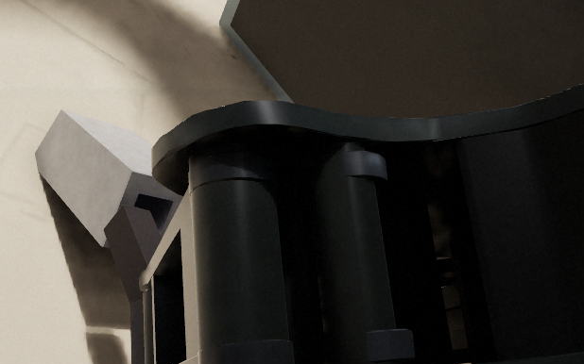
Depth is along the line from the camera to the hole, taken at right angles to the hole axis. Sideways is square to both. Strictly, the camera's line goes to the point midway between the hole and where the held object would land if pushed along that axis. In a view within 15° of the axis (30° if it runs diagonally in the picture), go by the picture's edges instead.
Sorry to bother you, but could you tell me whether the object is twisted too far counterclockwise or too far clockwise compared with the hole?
Clockwise
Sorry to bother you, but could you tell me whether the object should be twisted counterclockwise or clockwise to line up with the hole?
Counterclockwise
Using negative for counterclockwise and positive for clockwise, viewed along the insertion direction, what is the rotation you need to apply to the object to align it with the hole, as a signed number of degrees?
-4°
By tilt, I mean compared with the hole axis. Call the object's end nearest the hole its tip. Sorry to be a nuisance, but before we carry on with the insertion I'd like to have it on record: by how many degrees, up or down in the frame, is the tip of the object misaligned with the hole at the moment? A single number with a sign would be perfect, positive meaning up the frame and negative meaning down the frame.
+17°
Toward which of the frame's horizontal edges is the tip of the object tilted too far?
Toward the top edge
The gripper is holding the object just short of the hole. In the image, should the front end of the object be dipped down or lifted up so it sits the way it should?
down
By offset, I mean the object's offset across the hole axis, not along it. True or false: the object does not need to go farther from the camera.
False
